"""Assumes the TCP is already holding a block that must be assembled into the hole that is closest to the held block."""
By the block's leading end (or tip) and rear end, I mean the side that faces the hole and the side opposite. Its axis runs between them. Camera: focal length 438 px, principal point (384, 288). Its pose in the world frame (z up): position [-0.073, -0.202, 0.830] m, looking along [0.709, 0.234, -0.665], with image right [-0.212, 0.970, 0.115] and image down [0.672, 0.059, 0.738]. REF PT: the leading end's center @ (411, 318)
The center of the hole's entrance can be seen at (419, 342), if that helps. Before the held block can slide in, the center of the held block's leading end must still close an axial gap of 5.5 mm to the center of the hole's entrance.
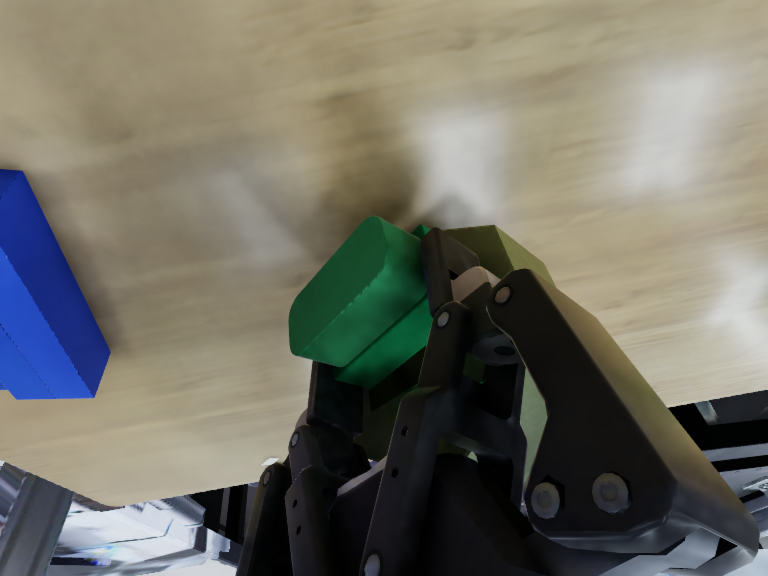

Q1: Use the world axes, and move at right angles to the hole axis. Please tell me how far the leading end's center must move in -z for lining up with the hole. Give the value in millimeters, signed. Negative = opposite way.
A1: -8.0
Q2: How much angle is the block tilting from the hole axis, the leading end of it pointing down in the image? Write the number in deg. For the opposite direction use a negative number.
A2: -4
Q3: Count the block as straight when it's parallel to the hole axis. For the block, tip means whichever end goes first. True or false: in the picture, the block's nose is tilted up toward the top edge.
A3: True
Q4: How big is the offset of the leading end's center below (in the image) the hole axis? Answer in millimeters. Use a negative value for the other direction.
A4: -7.4
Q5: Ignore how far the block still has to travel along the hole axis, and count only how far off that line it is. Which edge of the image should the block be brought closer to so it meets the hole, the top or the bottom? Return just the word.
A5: bottom
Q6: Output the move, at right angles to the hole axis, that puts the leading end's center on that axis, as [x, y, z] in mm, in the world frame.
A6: [2.5, -1.4, 8.0]
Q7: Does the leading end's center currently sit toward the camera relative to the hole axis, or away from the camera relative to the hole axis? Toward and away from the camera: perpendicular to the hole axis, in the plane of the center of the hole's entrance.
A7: away
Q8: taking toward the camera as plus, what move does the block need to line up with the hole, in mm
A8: +4.2 mm
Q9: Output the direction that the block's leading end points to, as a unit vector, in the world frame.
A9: [0.45, 0.89, -0.06]
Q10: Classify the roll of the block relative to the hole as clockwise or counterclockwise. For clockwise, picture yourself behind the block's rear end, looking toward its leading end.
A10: counterclockwise
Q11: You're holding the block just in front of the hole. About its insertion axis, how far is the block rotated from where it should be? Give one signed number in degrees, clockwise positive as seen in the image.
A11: -2°
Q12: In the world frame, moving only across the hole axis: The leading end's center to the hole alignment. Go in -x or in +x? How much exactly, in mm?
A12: +x, 2.5 mm
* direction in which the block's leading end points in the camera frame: [0.76, 0.31, 0.56]
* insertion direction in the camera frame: [0.74, 0.38, 0.55]
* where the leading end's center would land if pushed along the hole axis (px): (420, 322)
